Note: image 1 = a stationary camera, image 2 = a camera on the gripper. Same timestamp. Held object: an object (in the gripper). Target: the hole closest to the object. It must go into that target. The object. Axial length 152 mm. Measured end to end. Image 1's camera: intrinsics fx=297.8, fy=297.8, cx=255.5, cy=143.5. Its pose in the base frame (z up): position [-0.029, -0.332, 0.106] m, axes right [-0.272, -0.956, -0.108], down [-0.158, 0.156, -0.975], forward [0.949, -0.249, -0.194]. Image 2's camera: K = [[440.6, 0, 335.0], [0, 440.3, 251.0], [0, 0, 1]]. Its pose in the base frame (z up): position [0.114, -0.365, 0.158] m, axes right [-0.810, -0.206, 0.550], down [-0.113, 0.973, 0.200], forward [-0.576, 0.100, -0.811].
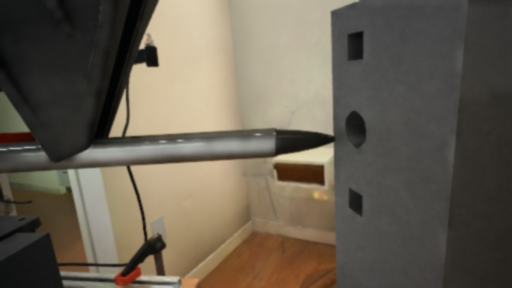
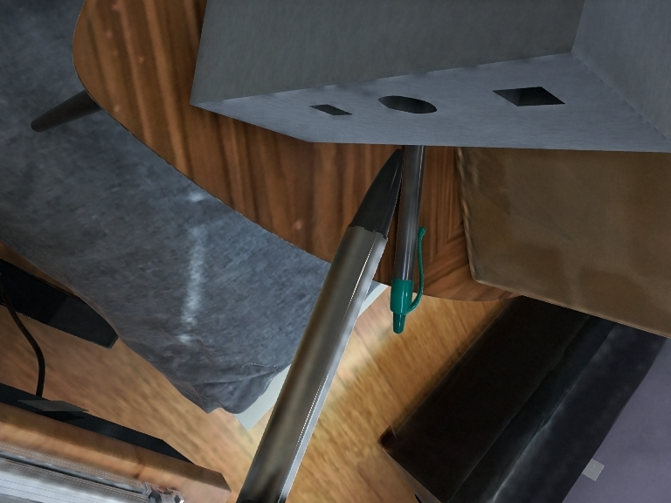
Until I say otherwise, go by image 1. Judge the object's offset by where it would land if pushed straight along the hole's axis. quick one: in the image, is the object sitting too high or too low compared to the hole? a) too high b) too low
b
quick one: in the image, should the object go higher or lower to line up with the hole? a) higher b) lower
a
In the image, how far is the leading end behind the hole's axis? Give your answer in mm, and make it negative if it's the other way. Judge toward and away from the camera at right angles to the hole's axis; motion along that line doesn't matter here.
-1.5
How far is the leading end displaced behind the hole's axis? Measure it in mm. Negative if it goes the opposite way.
-1.5
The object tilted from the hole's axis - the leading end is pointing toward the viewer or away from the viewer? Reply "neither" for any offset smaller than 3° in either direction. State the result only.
toward
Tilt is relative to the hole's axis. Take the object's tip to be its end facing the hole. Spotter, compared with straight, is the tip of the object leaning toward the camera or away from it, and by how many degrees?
Toward the camera, 13°
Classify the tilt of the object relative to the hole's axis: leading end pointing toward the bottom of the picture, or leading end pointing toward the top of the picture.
down
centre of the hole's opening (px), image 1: [355, 129]
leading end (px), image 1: [334, 138]
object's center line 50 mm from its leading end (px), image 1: [175, 147]
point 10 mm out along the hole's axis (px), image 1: [327, 134]
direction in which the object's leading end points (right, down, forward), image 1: [1.00, -0.05, 0.02]
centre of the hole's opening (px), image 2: [407, 105]
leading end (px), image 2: [399, 150]
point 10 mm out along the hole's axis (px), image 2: [396, 154]
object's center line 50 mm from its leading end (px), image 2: [310, 378]
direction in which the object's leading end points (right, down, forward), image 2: [0.37, -0.92, 0.10]
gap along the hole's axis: 8.7 mm
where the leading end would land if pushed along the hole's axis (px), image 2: [409, 108]
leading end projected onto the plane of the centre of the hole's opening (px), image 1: [358, 134]
